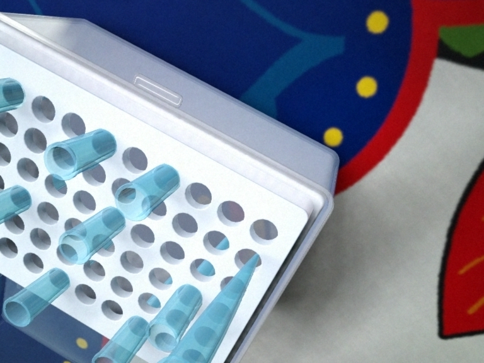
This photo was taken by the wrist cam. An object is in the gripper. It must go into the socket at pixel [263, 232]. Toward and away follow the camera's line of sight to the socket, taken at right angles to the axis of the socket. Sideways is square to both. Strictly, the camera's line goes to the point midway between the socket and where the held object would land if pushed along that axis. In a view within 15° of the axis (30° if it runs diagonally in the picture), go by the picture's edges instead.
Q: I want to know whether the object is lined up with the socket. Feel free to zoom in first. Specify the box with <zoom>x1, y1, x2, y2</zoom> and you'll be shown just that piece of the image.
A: <zoom>180, 190, 340, 350</zoom>
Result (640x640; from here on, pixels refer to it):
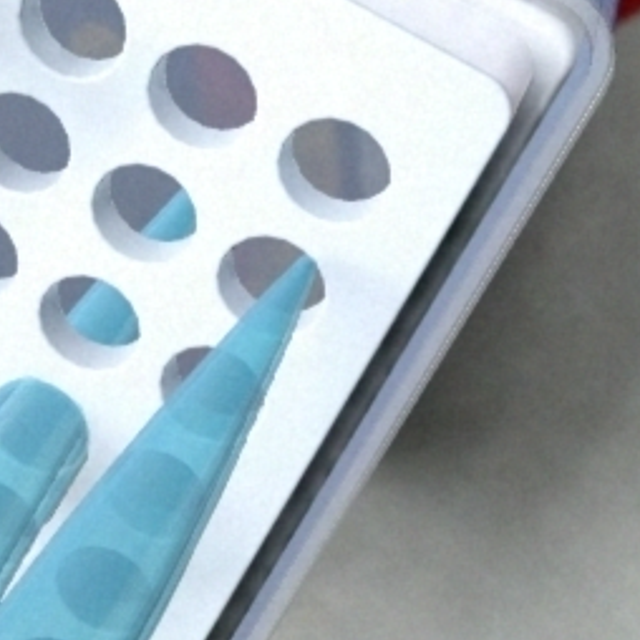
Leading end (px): (307, 265)
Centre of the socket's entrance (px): (333, 172)
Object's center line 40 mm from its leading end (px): (96, 593)
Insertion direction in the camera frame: [0.27, -0.31, 0.91]
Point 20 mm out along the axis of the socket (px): (257, 314)
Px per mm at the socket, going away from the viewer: 12.8
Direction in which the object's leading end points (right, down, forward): [0.29, -0.24, 0.93]
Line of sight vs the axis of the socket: 28 degrees
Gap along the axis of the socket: 2.4 mm
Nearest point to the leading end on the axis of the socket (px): (325, 187)
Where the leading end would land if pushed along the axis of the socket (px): (316, 249)
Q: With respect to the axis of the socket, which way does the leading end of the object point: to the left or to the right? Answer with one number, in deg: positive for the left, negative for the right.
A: -3
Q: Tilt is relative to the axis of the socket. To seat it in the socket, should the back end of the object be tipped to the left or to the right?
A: right
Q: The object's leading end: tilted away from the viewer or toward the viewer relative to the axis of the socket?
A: Away
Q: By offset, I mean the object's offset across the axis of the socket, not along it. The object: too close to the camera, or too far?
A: Too far
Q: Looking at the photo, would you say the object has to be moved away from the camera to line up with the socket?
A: No
